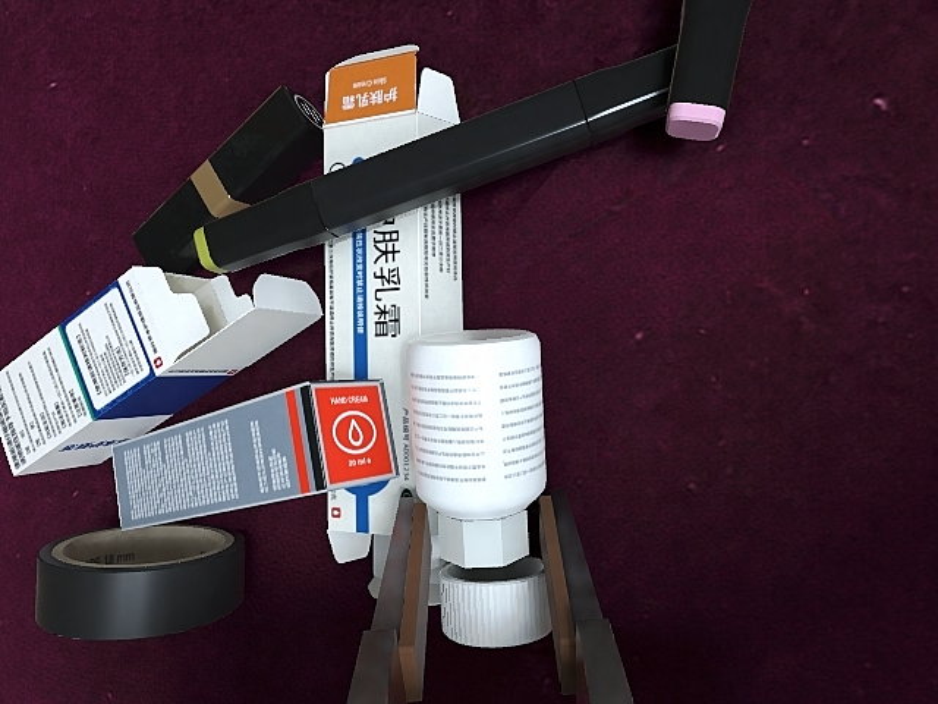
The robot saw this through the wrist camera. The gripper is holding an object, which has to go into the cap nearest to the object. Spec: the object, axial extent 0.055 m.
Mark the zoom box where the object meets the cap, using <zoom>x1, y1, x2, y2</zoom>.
<zoom>350, 260, 740, 650</zoom>
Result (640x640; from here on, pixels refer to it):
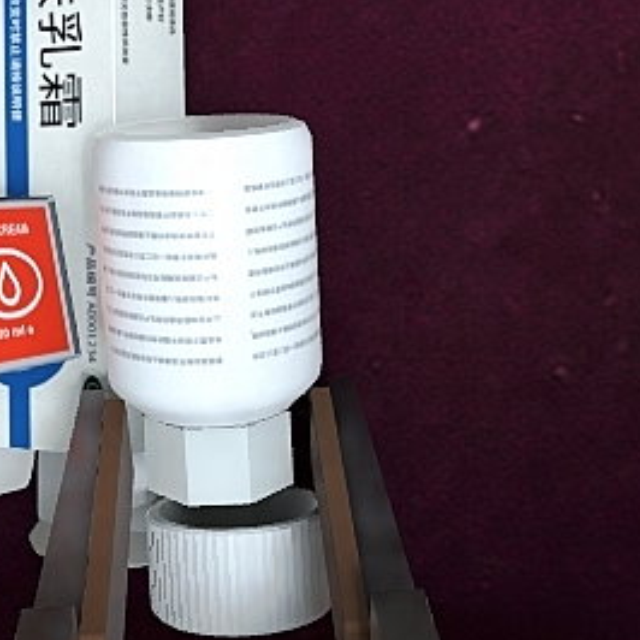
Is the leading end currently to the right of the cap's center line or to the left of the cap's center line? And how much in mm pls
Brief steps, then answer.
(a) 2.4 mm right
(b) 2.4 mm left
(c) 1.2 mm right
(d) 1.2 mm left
Leading end at (220, 475), cap at (238, 505)
Gap along the axis ≈ 5.4 mm
Pushed straight in, it lands at (222, 510)
Its miss has a component of 15.4 px to the left
Scale that way ≈ 6.36 px/mm
Offset = 15.4 / 6.36 = 2.4 mm
=> b
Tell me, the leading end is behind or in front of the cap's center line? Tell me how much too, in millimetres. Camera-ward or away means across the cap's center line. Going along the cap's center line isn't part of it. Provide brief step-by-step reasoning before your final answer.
Leading end at (220, 475), cap at (238, 505)
Gap along the axis ≈ 5.4 mm
Pushed straight in, it lands at (222, 510)
Its miss has a component of 3.5 px toward the viewer
Scale that way ≈ 1.63 px/mm
Offset = 3.5 / 1.63 = 2.1 mm
=> In front, 2.1 mm
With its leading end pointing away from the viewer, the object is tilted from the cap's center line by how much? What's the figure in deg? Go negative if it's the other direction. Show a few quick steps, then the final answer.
If it were straight, the object would be seen about 77° from end-on
It's seen about 68° from end-on
Its tail end leans 77 - 68 = 9° toward the viewer, so its leading end points away from the viewer
=> 9
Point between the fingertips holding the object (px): (220, 430)
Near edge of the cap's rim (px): (239, 528)
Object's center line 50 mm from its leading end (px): (202, 159)
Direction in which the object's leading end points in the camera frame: [0.06, 0.99, 0.11]
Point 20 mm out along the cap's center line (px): (230, 378)
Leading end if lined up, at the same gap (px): (236, 471)
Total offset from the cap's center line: 3.2 mm
